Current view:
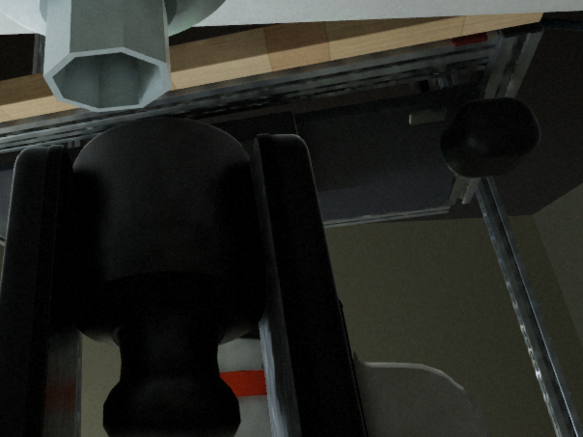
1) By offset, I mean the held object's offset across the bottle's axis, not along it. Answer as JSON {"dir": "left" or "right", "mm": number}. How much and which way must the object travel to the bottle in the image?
{"dir": "left", "mm": 8}

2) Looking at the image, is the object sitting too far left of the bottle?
No

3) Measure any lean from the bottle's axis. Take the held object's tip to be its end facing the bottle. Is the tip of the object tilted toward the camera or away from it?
away

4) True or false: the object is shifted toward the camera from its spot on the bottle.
True

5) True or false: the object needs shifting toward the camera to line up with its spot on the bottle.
False

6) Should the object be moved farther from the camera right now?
Yes
